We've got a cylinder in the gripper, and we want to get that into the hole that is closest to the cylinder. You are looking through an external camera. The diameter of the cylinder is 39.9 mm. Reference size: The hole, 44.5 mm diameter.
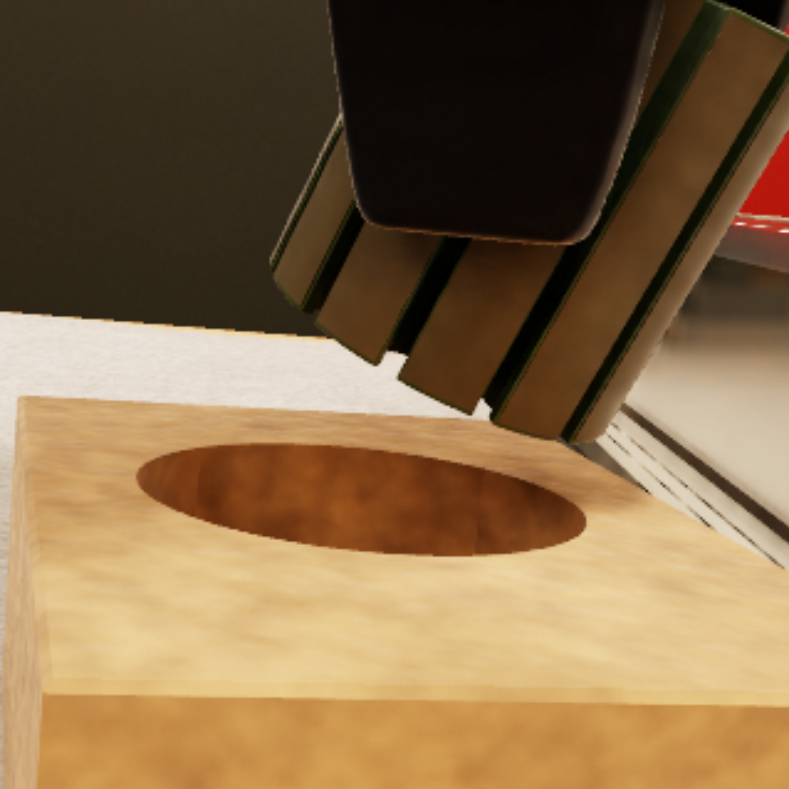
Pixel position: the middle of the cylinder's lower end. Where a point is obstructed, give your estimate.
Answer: [436, 342]

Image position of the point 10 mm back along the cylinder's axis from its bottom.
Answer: [481, 260]

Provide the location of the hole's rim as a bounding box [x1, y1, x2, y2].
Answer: [136, 443, 586, 556]

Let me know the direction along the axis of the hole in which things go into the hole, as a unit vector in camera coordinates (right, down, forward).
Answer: [-0.08, 0.98, 0.19]

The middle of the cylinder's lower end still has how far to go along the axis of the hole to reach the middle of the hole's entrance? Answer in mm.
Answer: 14.0 mm

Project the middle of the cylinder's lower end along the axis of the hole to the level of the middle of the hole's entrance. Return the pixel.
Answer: [422, 468]

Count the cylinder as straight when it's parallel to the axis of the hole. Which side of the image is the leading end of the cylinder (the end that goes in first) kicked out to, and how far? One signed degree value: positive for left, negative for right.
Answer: 21°

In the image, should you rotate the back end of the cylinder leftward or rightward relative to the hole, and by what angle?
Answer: Leftward, 21°

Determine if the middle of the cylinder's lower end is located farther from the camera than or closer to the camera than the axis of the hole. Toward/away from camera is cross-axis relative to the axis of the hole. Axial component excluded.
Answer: Farther

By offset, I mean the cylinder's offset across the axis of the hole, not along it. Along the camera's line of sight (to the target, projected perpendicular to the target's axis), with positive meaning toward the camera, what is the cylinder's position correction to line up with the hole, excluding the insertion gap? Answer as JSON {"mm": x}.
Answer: {"mm": 14.6}

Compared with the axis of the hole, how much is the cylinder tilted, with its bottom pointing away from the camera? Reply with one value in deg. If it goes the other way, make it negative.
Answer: 9

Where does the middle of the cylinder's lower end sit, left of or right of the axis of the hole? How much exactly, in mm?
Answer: 6.3 mm right
